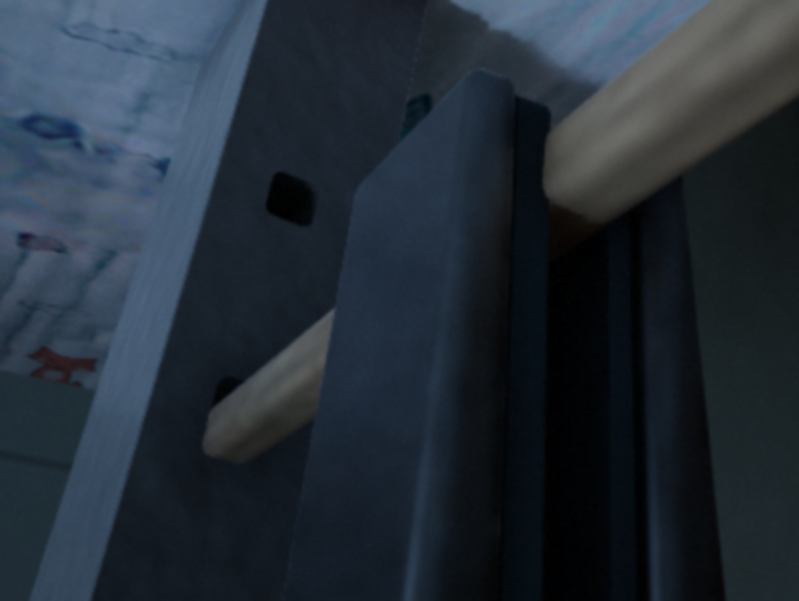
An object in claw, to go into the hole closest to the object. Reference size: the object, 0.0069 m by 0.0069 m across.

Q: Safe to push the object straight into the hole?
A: No. Roll the object 2° clockwise, as seen from its rear end. Move the object 4 mm right and 7 mm up in the image. Then push it straight in.
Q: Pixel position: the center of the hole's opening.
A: (240, 407)
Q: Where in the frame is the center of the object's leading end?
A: (226, 438)
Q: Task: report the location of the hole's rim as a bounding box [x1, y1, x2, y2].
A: [206, 373, 272, 441]
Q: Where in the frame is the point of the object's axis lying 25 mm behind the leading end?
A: (293, 388)
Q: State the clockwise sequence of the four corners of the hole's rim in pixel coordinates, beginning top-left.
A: (220, 373), (272, 389), (259, 441), (206, 426)
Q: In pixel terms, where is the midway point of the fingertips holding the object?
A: (510, 172)
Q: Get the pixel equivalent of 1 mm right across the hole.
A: 6.9
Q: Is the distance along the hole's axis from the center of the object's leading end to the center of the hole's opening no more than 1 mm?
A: No
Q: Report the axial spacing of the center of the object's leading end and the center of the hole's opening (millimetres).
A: 7
